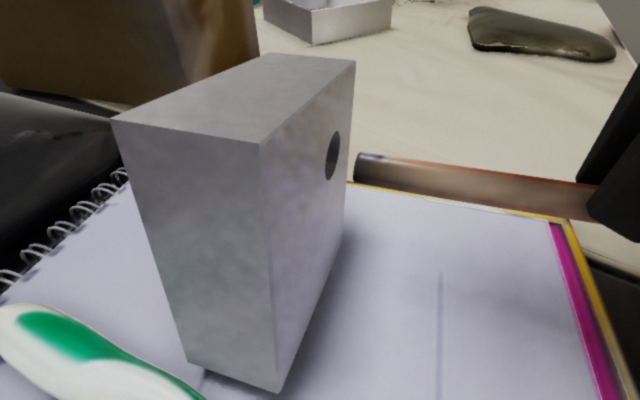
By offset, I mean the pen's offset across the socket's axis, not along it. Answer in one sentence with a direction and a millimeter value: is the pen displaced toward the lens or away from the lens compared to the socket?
It is displaced 3 mm away from the lens.

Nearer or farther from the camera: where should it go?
nearer

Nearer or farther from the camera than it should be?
farther

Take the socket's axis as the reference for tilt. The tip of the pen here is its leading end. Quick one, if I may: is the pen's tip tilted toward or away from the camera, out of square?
Away

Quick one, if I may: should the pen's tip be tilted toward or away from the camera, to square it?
Toward

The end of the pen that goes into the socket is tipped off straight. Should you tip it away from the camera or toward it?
toward

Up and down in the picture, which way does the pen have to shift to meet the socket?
Up

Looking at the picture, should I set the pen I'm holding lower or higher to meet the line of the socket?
higher

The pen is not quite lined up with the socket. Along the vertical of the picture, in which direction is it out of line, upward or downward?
Downward
